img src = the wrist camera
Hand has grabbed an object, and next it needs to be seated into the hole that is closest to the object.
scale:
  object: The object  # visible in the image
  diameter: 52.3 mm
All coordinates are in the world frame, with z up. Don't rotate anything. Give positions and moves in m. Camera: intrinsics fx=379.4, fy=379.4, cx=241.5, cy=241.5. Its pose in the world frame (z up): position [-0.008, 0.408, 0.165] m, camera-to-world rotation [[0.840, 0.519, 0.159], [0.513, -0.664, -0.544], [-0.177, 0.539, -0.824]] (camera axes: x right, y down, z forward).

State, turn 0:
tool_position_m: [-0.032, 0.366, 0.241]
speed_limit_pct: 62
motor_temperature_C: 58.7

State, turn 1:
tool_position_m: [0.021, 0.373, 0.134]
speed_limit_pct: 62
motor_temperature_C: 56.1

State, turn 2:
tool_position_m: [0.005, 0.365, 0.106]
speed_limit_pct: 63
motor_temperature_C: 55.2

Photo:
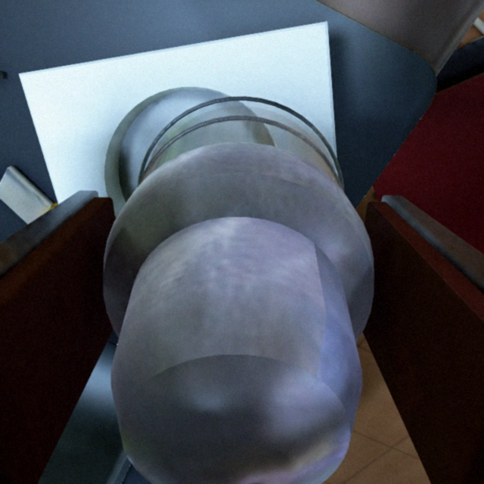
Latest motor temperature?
55.2 C
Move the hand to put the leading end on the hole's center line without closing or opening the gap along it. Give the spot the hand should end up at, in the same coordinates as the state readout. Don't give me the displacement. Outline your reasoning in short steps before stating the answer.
Now at [0.005, 0.365, 0.106]
Move by [-0.013, -0.005, 0.002]
x: 0.005 - 0.013 = -0.008
y: 0.365 - 0.005 = 0.360
z: 0.106 + 0.002 = 0.108
So: [-0.008, 0.360, 0.108]
